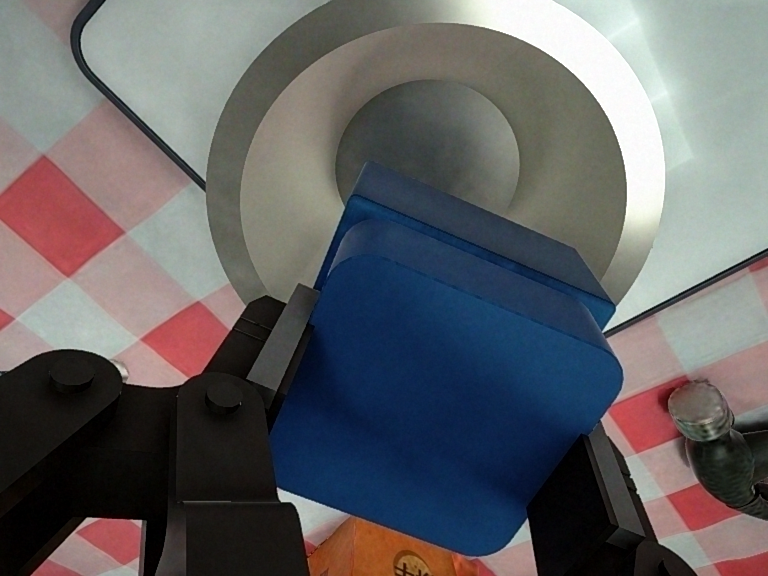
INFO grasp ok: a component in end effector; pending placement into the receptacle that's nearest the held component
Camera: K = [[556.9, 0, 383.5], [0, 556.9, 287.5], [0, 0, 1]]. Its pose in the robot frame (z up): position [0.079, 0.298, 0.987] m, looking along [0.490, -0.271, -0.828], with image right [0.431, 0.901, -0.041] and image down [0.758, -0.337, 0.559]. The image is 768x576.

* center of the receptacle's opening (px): [429, 230]
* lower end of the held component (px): [426, 299]
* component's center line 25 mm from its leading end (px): [427, 342]
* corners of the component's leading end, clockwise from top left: [367, 157], [578, 248], [475, 416], [291, 345]
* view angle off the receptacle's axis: 28 deg
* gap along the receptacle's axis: 16 mm
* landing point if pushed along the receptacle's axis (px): [425, 270]
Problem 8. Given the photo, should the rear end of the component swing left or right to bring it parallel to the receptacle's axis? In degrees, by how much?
right, 1 deg
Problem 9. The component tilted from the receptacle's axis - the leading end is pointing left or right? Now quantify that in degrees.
right, 1 deg
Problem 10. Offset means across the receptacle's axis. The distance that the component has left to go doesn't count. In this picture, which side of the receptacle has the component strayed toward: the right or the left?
It has strayed toward the left.
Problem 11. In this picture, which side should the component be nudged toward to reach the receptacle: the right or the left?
It should be nudged toward the right.
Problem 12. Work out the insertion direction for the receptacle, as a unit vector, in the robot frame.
[0.00, 0.00, -1.00]
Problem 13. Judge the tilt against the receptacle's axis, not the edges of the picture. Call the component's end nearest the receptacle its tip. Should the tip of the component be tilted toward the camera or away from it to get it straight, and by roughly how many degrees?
Toward the camera, 10°
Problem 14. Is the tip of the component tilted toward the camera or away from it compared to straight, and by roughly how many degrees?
Away from the camera, 10°
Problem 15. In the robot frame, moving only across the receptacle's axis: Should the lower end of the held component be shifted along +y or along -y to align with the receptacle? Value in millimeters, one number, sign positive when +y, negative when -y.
7
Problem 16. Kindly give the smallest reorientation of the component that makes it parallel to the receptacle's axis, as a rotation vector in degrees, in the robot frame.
[3, 9, 0]
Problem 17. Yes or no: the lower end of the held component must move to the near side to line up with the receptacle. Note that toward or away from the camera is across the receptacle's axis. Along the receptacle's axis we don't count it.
yes
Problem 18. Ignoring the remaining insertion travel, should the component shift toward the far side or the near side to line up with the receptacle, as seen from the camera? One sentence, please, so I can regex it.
It should shift toward the near side.
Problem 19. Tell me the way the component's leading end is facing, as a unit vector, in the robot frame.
[0.16, -0.05, -0.99]
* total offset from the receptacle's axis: 15 mm
